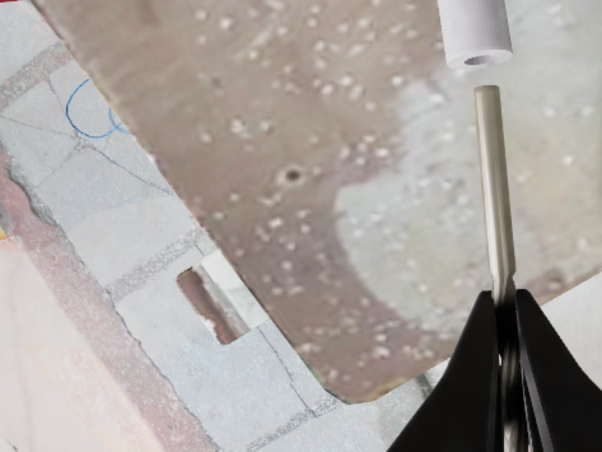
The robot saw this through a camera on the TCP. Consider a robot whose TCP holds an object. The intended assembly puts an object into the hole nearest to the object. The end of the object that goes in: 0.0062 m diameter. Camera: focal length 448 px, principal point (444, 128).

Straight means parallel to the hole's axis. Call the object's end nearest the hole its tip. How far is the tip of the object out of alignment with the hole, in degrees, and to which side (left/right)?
3 degrees, right

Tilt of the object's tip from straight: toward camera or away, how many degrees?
Away, 2°

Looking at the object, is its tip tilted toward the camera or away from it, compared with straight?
away

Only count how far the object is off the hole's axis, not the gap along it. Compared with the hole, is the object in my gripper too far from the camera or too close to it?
It's too far from the camera.

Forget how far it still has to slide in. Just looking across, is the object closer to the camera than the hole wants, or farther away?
farther away
